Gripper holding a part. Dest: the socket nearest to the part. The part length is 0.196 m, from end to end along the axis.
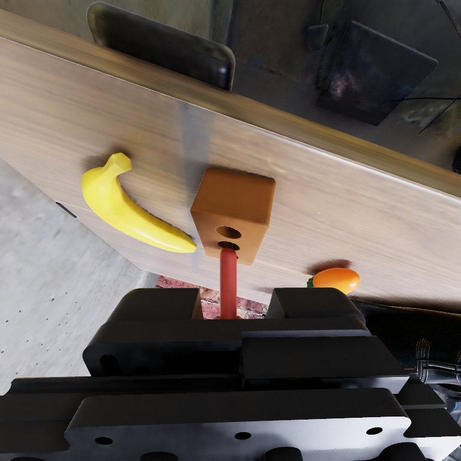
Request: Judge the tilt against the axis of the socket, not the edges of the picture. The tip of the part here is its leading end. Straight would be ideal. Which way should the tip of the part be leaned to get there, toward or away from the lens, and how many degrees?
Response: Away from the lens, 5°
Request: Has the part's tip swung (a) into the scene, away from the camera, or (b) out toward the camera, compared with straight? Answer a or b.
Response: b
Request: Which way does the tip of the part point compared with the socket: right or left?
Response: Left
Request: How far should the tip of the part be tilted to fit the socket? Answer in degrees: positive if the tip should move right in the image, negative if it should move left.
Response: +10°
